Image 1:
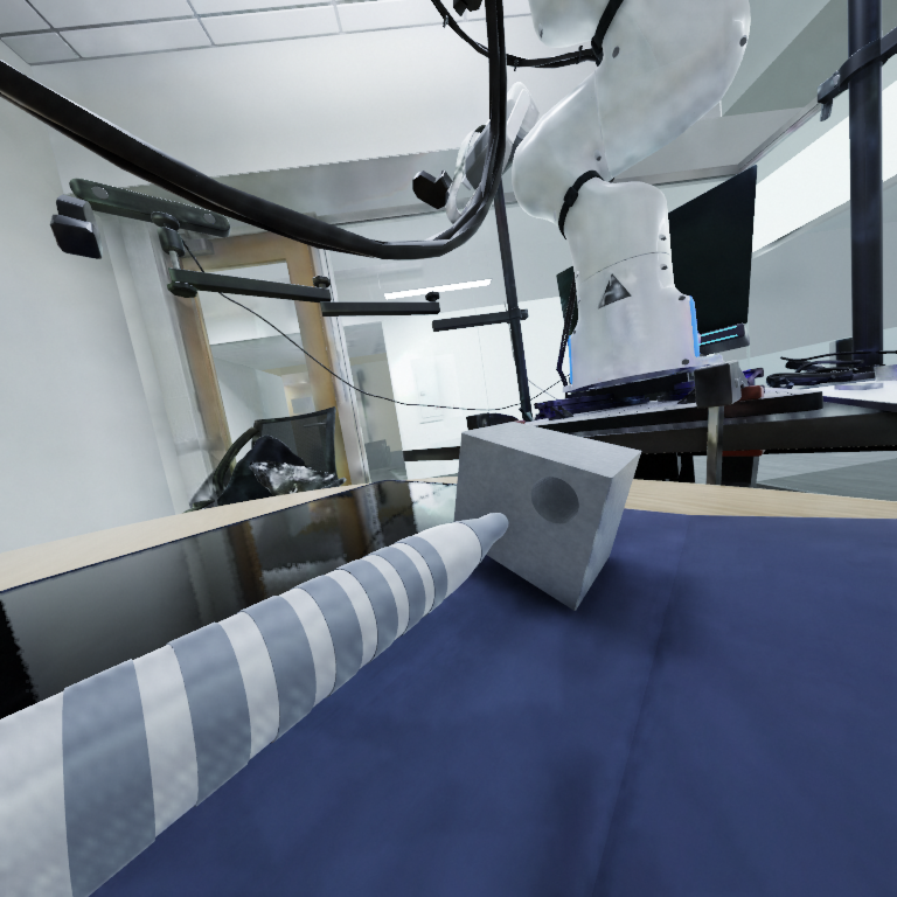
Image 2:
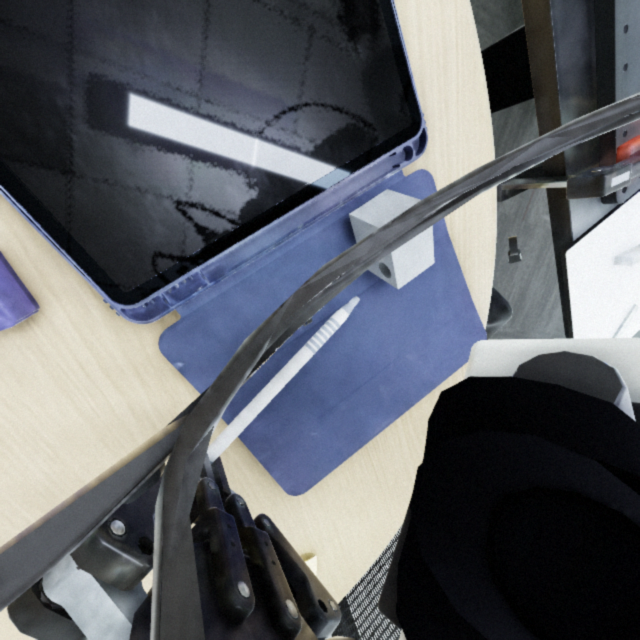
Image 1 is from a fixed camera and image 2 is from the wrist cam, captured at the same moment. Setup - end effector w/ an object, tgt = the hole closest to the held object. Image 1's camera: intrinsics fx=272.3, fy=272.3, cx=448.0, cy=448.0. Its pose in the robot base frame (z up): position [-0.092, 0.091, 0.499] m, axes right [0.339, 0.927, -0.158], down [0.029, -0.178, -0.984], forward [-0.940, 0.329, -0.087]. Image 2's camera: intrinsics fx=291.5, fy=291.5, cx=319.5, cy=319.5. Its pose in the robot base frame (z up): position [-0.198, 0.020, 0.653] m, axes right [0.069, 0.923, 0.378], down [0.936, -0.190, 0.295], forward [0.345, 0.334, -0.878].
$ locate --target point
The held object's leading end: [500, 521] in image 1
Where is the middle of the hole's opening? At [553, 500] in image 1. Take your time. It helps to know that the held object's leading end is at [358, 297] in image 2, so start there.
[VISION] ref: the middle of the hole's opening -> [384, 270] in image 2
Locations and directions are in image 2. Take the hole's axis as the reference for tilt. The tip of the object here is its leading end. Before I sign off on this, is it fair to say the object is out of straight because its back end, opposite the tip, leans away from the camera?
No

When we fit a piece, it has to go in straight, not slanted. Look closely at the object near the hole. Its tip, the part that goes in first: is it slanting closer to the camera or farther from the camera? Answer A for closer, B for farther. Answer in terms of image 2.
B

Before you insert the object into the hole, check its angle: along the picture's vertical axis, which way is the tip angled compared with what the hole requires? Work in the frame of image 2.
Up

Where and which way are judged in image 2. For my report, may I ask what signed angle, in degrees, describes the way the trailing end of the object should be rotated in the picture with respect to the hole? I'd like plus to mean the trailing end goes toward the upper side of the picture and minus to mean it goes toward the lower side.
+11°

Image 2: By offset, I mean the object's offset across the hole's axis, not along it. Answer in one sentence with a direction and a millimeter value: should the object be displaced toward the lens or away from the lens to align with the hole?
It should be displaced 3.4 mm away from the lens.

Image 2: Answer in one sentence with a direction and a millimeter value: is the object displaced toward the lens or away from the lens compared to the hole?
It is displaced 3.4 mm toward the lens.

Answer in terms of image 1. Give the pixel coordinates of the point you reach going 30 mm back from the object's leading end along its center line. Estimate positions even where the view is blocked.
[383, 593]

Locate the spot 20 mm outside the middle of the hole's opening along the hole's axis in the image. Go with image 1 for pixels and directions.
[517, 526]

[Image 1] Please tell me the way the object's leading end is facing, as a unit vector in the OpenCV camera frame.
[0.59, -0.05, 0.81]

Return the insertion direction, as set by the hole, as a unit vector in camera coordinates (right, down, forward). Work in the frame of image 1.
[0.69, -0.17, 0.70]

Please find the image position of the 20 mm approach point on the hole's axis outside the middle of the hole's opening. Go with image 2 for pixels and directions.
[363, 285]

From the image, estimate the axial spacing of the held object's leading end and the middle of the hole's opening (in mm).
29.3 mm

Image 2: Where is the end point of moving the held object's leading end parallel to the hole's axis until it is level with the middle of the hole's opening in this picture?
[390, 274]

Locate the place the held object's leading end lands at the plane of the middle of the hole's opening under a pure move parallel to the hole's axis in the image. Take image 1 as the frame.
[560, 483]
